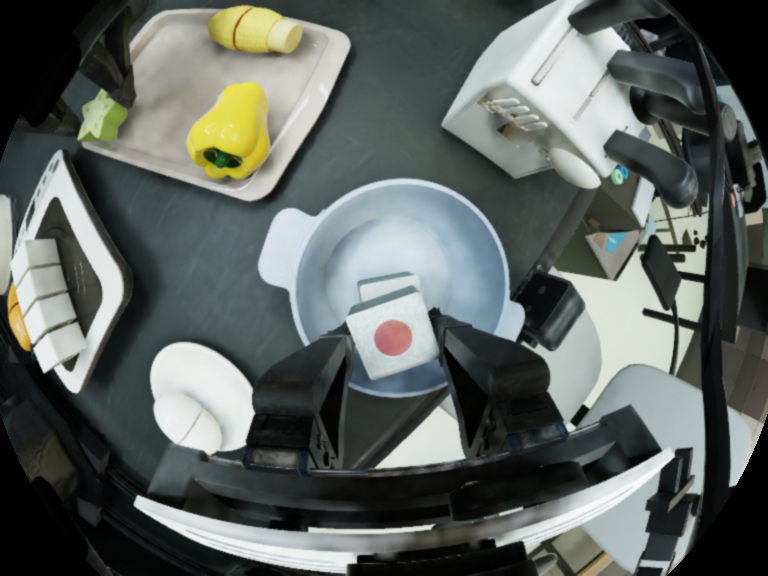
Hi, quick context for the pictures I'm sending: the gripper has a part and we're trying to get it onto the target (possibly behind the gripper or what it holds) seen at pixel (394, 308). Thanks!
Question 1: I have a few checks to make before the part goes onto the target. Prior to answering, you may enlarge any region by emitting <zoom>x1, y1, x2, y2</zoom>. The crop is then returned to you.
<zoom>310, 240, 460, 390</zoom>
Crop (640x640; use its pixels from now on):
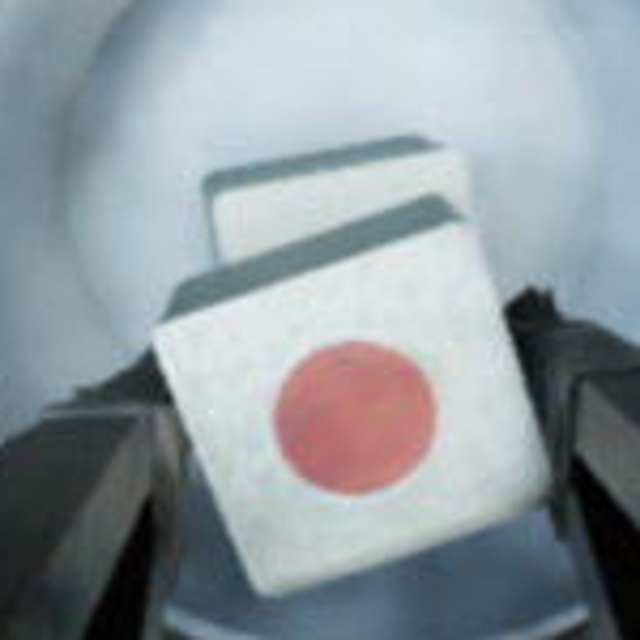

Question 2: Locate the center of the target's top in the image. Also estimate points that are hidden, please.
(359,292)

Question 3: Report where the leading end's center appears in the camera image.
(351,364)

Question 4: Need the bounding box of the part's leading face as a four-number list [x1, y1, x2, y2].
[166, 186, 527, 526]

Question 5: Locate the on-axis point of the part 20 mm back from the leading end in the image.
(359,415)

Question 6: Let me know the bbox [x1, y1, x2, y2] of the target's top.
[208, 144, 497, 436]

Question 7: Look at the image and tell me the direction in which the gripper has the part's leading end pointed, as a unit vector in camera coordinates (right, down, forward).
[-0.02, -0.16, 0.99]

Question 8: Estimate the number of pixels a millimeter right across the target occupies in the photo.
6.9

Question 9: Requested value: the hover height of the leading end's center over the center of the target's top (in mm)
16.9 mm

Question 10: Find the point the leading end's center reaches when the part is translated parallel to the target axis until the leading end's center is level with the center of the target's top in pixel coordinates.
(327,330)

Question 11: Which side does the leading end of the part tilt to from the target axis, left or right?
Right

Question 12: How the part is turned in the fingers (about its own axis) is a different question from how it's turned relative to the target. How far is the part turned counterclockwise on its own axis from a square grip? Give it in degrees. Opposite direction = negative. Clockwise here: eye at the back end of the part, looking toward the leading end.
16

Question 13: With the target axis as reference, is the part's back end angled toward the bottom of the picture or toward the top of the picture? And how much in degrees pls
0°

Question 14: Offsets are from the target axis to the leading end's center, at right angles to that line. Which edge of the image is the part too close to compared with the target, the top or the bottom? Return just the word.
bottom

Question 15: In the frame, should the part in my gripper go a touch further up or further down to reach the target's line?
up

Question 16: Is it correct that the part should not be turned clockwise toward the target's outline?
No

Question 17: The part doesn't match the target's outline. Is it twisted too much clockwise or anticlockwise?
anticlockwise
